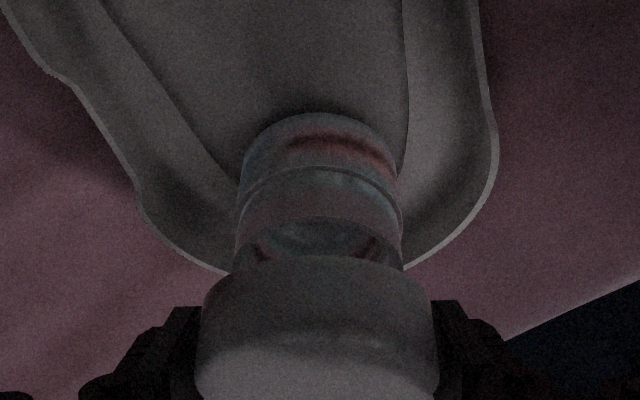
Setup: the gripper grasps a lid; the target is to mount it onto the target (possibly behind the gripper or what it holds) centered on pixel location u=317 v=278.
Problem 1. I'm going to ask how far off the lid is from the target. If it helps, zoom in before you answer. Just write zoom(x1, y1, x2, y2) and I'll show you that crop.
zoom(130, 90, 440, 400)
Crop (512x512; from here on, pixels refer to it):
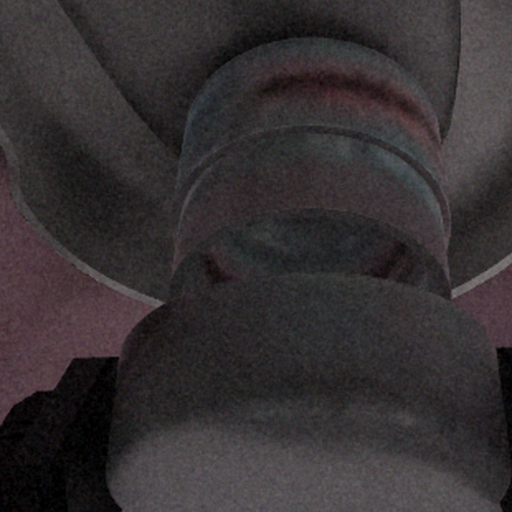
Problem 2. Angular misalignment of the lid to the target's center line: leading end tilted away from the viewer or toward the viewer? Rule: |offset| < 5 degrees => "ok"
toward
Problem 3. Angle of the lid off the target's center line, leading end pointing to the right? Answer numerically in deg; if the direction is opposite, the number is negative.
-0.9
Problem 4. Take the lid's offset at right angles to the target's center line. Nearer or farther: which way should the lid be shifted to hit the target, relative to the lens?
Farther
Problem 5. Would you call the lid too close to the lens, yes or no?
Yes
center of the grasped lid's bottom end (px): (308, 369)
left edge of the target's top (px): (166, 309)
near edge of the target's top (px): (311, 208)
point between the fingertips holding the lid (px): (309, 420)
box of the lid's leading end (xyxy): [119, 270, 496, 443]
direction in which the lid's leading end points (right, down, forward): [-0.01, -0.80, 0.60]
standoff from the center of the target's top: 13.5 mm
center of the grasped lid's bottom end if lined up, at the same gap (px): (309, 380)
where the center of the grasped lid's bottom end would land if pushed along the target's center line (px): (309, 300)
